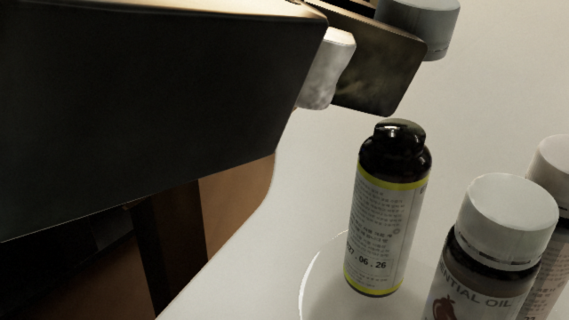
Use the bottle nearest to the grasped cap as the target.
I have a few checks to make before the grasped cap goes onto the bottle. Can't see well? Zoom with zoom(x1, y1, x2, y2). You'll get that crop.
zoom(300, 0, 530, 230)
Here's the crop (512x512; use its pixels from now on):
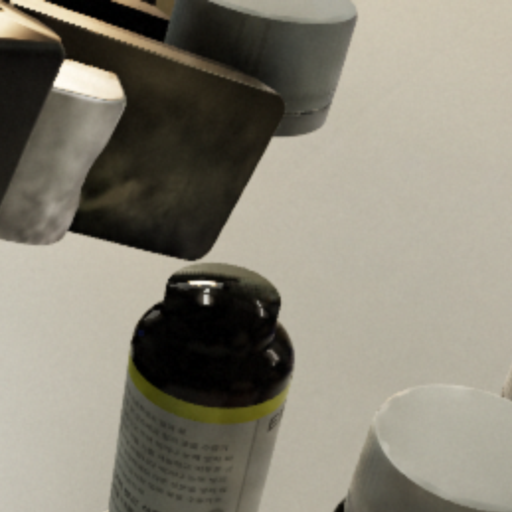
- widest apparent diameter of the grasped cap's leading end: 174 px
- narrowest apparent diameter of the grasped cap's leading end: 60 px
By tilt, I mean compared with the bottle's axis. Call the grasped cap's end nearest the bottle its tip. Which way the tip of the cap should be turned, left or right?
It should be turned to the right.
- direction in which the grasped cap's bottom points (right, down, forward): [-0.12, 0.81, 0.57]
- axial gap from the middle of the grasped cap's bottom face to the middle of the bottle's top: 28.7 mm
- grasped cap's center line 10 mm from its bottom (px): (261, 22)
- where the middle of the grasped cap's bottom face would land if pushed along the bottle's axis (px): (205, 291)
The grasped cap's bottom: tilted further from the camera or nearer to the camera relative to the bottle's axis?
nearer
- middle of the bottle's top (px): (223, 293)
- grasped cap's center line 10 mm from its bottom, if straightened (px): (253, 23)
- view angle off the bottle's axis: 57°
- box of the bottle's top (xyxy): [166, 262, 280, 327]
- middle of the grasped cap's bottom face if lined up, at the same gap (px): (259, 103)
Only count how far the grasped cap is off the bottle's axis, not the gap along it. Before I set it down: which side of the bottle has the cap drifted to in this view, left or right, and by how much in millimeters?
Left, 2.5 millimeters
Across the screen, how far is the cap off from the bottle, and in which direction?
2.5 mm to the left
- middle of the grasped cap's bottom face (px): (239, 101)
